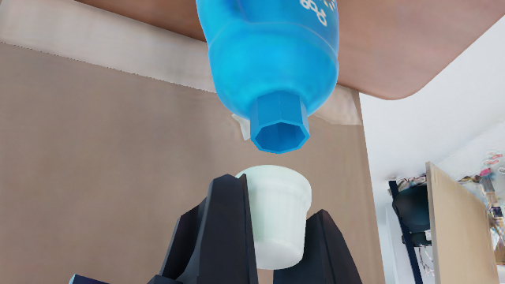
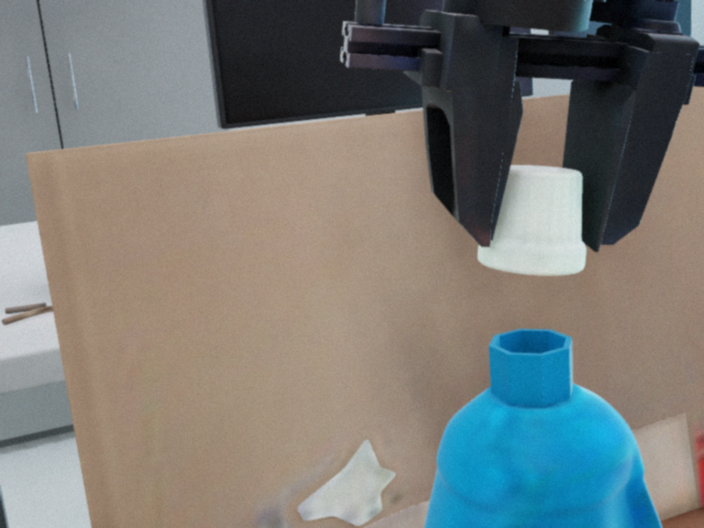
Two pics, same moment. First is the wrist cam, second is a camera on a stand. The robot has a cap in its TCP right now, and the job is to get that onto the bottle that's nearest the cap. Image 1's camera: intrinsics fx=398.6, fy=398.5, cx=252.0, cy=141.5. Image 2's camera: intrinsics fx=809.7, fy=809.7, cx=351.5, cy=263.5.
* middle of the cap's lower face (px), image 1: (271, 187)
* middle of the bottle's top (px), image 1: (280, 137)
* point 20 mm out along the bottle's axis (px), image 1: (284, 188)
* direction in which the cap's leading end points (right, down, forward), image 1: [0.08, -0.77, 0.63]
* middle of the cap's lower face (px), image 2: (530, 265)
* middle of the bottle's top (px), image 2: (530, 341)
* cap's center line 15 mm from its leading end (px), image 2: (535, 204)
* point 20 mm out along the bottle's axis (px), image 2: (527, 262)
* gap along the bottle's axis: 18.3 mm
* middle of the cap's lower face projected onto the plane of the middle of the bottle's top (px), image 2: (532, 335)
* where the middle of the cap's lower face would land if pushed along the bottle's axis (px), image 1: (268, 141)
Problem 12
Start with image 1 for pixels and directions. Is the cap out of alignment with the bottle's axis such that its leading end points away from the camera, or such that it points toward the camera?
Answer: away
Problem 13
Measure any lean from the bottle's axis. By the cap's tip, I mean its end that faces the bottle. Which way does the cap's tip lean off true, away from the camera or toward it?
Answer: Away
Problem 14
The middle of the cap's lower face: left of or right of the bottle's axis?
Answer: left
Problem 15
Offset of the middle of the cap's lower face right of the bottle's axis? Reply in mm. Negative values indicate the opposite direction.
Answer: -4.3
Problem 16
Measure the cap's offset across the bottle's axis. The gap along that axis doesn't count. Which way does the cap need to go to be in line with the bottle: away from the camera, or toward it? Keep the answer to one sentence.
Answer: It needs to go toward the camera.
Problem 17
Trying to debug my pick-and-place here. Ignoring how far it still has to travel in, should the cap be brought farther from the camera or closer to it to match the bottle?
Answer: Closer
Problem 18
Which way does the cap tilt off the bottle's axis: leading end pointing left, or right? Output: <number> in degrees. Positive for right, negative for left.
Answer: 6
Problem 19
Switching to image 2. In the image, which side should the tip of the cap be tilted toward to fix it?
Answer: Right
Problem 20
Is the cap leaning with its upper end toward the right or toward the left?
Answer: Its upper end is leaning toward the right.
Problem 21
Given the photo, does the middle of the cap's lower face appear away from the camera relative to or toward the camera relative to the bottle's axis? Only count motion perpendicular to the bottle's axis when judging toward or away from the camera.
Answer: away
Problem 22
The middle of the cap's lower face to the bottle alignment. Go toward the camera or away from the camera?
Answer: toward
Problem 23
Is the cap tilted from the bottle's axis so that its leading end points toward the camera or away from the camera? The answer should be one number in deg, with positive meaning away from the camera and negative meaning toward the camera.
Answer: -3
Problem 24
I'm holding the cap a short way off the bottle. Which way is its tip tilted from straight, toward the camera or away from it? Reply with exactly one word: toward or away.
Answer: toward
